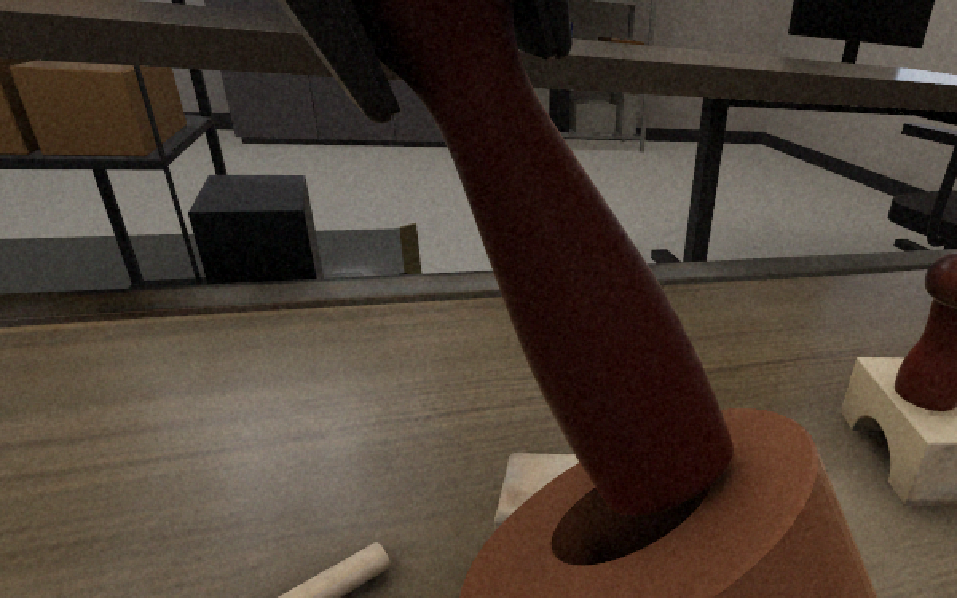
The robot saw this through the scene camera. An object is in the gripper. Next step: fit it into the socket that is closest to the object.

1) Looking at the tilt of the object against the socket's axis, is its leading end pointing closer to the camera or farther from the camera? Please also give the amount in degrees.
0°
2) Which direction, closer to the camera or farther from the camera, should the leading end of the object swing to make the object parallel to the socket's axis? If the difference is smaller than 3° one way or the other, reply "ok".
ok
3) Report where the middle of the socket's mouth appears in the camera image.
[631, 504]
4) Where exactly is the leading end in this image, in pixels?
[671, 475]
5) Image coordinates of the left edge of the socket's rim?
[551, 546]
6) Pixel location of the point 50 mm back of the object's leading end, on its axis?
[480, 89]
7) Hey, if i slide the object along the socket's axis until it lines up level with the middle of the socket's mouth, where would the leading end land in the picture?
[675, 484]
